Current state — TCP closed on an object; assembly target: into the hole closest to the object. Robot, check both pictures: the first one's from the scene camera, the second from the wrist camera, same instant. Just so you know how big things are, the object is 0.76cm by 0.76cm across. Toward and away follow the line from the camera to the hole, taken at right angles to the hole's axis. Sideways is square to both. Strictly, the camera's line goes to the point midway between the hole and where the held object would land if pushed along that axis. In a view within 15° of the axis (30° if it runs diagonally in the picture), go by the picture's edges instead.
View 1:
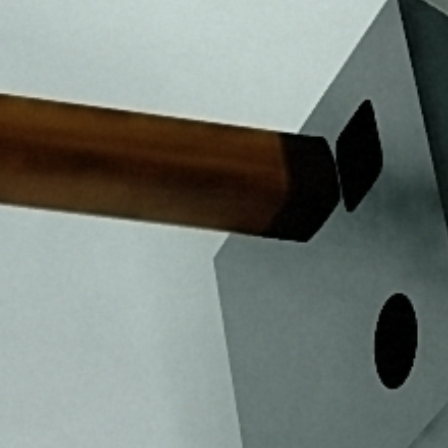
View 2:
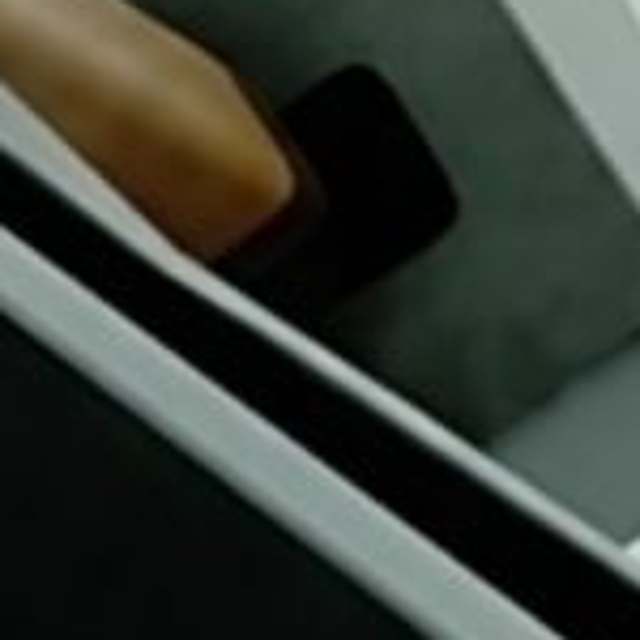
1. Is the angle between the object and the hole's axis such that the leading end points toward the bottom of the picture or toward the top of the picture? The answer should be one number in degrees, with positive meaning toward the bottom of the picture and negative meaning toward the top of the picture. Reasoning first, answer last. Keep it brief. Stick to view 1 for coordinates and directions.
Leading end at (323, 190)
20 mm back along its center line: (112, 163)
If it were straight, that would be at (110, 168)
The difference has a component of 4.7 px toward the top of the picture
At about 11.66 px/mm, that's 4.7 / 11.66 = 0.4 mm
Its rear end leans asin(0.4 / 20) = 1° that way, so its leading end points toward the bottom of the picture
=> +1

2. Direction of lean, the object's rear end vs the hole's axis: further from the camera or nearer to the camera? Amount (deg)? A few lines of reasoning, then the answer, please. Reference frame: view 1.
Leading end at (323, 190)
20 mm back along its center line: (112, 163)
If it were straight, that would be at (110, 168)
The difference has a component of 0.9 px nearer to the camera
At about 3.88 px/mm, that's 0.9 / 3.88 = 0.2 mm
Its rear end leans asin(0.2 / 20) = 1° that way, so its leading end points further from the camera
=> Nearer, 1°

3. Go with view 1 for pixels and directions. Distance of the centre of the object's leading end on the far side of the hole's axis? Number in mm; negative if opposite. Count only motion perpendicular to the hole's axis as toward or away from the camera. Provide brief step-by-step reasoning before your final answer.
View 1: leading end at (323, 190), hole at (358, 155)
View 2: leading end at (224, 196), hole at (336, 187)
Let g be the gap along the axis, d the offset away from view 1's camera, and s the offset downward in view 1
s ≈ 3.4 mm
In view 1 it looks 2.6 mm out along the axis: 0.91 g + 0.42 d = 2.6
In view 2 it looks 2.6 mm across the axis (down is positive): -0.89 d + 0.46 s = 2.6
Solving: g = 3.4 mm, d = -1.2 mm
=> -1.2
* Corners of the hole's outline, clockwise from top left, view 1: (369, 91), (385, 167), (347, 219), (333, 144)
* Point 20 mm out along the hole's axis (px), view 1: (148, 132)
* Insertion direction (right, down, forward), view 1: [0.95, 0.09, 0.30]
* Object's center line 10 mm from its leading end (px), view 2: (139, 149)
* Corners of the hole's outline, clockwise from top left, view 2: (205, 162), (366, 49), (471, 213), (305, 327)
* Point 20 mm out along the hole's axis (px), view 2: (160, 82)
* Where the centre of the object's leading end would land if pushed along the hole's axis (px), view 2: (253, 213)
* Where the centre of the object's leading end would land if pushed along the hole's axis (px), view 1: (359, 194)

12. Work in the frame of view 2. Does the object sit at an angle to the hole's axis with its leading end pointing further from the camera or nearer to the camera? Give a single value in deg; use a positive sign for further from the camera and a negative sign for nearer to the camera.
+1
